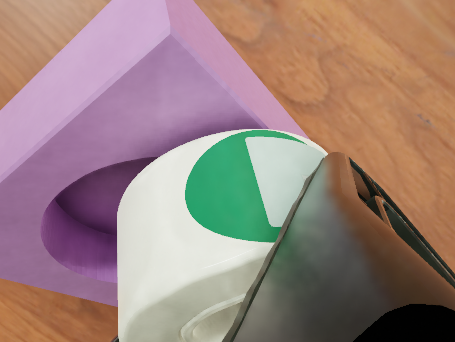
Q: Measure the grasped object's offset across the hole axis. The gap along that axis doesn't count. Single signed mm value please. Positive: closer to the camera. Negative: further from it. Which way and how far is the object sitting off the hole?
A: 8
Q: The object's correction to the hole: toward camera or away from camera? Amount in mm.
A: Away from camera, 8 mm.
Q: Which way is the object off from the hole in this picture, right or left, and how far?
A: Right, 19 mm
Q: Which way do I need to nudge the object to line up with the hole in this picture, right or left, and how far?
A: Left, 19 mm
